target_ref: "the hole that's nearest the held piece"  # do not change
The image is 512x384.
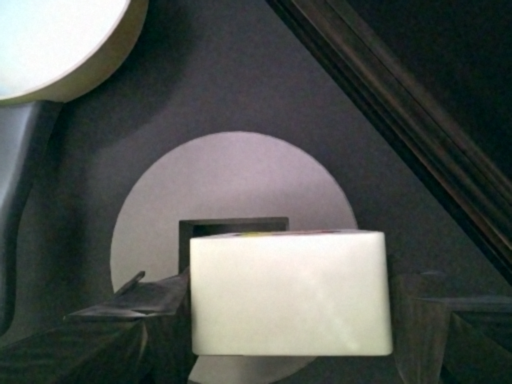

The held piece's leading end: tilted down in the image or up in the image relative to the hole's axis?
up
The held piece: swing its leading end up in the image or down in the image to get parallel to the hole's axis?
down
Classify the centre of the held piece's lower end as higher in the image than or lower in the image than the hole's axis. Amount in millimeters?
lower, 4.4 mm
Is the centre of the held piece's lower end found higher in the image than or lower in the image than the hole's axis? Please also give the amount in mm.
lower, 4.4 mm
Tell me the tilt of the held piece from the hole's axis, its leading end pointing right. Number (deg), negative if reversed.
5
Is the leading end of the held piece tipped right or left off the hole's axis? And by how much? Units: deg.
right, 5°
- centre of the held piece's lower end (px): (291, 266)
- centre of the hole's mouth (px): (234, 251)
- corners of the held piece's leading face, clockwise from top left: (228, 233), (352, 228), (357, 302), (230, 303)
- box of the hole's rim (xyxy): [178, 216, 292, 287]
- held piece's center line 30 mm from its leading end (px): (289, 287)
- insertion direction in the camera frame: [0.04, 0.17, 0.98]
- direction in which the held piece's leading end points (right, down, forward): [0.12, 0.09, 0.99]
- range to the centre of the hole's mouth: 11.4 cm
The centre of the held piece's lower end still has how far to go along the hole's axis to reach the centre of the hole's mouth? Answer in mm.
Hard to tell when looking along the axis: roughly 12 to 24 mm. A side view would help.
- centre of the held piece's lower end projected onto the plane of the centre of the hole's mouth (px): (288, 264)
